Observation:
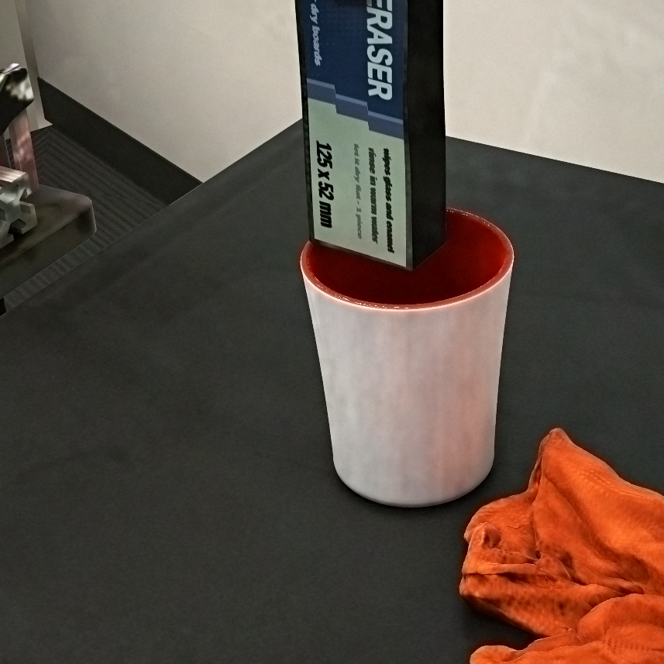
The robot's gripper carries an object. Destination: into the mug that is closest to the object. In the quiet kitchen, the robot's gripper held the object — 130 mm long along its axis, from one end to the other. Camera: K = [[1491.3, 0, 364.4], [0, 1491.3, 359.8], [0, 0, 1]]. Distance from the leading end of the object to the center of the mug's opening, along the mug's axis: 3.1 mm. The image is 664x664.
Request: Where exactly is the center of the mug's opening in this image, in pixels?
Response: (406, 252)
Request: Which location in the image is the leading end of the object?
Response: (376, 242)
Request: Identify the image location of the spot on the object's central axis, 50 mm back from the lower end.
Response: (372, 134)
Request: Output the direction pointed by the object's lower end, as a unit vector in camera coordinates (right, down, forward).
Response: [0.04, 0.83, 0.55]
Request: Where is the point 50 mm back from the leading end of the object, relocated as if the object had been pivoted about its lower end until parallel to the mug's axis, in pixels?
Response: (371, 134)
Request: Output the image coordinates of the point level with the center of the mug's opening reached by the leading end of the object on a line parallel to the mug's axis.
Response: (376, 248)
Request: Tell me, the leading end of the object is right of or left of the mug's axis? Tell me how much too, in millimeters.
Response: left, 12.5 mm
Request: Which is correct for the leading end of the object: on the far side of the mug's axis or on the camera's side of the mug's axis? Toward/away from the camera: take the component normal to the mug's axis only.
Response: far side
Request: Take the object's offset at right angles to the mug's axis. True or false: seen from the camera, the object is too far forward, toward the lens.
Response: False
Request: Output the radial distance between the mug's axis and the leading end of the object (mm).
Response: 13.3 mm
